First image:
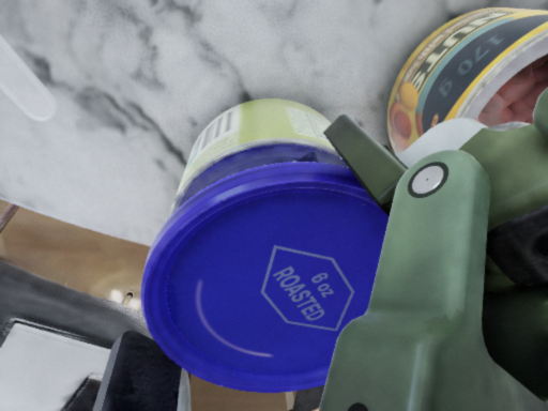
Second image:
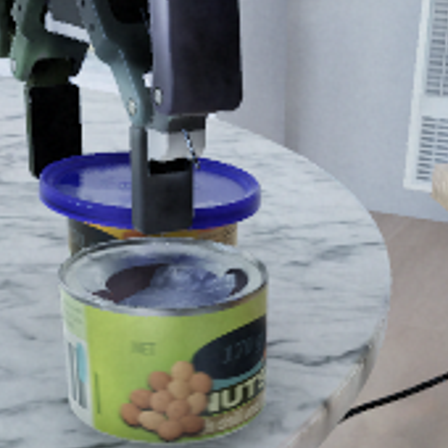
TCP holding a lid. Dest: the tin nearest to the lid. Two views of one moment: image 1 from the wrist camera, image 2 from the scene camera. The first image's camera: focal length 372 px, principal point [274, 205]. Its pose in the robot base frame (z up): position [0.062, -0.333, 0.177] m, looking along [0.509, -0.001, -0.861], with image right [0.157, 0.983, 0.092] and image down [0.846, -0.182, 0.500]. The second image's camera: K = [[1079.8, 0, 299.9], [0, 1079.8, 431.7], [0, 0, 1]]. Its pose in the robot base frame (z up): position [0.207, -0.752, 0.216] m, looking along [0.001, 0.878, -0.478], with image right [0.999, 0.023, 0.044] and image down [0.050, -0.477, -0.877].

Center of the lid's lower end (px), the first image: [289, 288]
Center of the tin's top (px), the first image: [278, 245]
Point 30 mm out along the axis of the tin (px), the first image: [288, 301]
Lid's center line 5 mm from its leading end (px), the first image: [291, 300]
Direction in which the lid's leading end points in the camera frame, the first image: [-0.11, -0.53, 0.84]
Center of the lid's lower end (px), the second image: [151, 197]
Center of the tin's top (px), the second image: [164, 269]
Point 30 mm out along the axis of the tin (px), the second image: [163, 197]
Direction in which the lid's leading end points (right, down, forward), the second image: [-0.08, 0.88, 0.47]
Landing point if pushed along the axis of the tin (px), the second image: [152, 268]
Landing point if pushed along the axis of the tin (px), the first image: [279, 234]

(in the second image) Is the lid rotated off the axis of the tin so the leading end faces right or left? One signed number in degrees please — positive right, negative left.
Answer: -2

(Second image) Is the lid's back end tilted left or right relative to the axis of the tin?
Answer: Right

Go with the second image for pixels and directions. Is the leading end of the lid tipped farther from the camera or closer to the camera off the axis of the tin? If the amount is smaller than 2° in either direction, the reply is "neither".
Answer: neither

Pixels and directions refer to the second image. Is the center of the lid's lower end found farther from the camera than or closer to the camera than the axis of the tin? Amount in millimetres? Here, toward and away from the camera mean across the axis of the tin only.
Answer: 1.8 mm farther

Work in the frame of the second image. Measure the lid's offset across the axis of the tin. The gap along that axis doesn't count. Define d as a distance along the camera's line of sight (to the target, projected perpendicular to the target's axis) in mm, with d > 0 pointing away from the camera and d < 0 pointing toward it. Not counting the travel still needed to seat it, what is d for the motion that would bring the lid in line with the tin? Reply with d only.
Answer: -1.8
